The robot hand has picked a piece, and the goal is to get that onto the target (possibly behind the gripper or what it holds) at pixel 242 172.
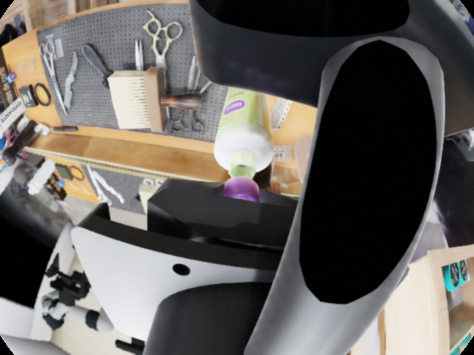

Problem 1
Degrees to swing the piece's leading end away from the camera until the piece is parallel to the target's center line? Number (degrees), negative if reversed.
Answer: -7

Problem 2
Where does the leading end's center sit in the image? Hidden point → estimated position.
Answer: (240, 189)

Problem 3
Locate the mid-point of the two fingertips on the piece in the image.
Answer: (240, 193)

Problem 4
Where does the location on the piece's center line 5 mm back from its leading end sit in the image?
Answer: (240, 194)

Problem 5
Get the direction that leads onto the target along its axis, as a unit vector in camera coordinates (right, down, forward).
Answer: [0.07, -0.77, 0.64]

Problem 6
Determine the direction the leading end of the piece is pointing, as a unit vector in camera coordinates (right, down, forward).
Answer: [0.06, -0.68, 0.73]

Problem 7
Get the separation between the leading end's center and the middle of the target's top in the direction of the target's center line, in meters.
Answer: 0.0159 m

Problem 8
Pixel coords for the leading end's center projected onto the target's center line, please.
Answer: (240, 188)

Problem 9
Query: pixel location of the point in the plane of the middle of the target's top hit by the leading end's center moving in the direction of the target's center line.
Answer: (241, 173)
